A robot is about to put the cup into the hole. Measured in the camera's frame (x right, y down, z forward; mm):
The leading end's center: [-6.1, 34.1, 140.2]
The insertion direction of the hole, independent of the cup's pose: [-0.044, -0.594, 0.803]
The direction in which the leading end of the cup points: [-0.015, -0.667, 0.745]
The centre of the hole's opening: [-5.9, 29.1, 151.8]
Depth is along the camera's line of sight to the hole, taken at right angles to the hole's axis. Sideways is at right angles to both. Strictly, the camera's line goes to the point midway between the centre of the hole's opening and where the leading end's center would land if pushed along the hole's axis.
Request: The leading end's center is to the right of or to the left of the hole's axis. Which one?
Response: Left
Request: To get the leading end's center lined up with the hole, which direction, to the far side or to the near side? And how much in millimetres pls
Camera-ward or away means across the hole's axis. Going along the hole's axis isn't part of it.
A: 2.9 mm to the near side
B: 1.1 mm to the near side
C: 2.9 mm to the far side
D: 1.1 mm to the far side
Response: C
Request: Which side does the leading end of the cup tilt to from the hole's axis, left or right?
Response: Right
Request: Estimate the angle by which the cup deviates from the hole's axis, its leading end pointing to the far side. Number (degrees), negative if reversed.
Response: -5
